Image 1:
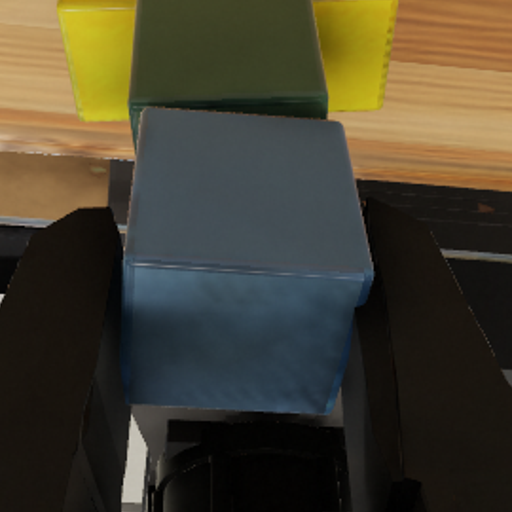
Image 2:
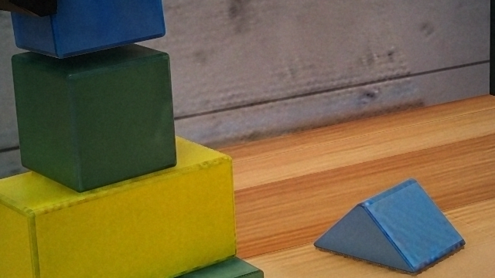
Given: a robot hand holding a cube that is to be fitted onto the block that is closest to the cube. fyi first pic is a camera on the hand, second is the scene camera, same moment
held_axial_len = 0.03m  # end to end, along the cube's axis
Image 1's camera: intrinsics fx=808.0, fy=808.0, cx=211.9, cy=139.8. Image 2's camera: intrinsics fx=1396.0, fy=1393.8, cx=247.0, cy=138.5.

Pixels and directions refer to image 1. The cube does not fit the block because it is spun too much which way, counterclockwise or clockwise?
clockwise

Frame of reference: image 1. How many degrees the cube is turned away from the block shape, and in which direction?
7° clockwise

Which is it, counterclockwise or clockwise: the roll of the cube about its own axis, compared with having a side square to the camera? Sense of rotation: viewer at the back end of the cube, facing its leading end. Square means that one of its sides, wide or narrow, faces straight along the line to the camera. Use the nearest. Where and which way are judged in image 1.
clockwise

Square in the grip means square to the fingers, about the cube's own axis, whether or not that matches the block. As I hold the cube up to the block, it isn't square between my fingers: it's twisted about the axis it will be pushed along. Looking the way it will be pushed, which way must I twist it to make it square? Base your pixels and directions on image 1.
Counterclockwise

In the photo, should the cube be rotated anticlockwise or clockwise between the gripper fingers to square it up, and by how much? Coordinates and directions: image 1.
It should be rotated 8° anticlockwise between the fingers.

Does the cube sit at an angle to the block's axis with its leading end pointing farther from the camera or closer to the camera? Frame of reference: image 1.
farther

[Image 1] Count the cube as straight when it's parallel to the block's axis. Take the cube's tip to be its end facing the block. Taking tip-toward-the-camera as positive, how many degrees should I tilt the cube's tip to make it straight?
6 degrees

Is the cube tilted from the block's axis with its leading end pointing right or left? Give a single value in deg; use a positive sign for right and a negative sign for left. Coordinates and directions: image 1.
1
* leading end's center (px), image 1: (233, 185)
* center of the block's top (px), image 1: (230, 171)
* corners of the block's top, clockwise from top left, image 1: (125, 104), (332, 95), (320, 228), (145, 235)
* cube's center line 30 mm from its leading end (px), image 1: (236, 347)
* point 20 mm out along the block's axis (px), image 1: (235, 277)
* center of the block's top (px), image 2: (89, 53)
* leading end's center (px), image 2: (90, 43)
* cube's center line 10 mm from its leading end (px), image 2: (84, 3)
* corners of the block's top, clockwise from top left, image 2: (8, 54), (108, 33), (171, 52), (68, 75)
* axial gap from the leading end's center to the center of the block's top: 3 mm
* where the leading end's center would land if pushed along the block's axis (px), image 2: (91, 53)
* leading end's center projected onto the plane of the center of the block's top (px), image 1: (232, 173)

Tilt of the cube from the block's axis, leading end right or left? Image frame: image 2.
right

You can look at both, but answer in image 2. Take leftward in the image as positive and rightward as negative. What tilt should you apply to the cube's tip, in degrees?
4°
